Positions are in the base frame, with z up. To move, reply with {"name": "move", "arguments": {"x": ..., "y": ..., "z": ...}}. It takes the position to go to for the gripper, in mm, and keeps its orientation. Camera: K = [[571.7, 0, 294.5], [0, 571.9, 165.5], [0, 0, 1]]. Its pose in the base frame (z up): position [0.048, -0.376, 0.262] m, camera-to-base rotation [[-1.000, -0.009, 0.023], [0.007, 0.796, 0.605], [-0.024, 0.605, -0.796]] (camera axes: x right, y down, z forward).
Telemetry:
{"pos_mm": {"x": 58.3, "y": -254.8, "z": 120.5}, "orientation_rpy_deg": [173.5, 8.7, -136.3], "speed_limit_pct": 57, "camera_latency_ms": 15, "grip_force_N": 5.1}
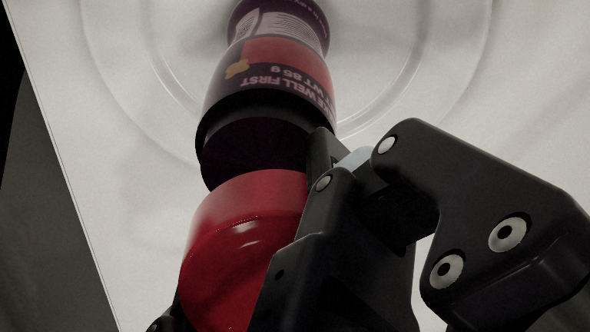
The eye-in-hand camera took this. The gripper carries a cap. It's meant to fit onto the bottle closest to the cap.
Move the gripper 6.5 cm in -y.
{"name": "move", "arguments": {"x": 58.3, "y": -319.8, "z": 120.5}}
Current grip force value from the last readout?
5.1 N
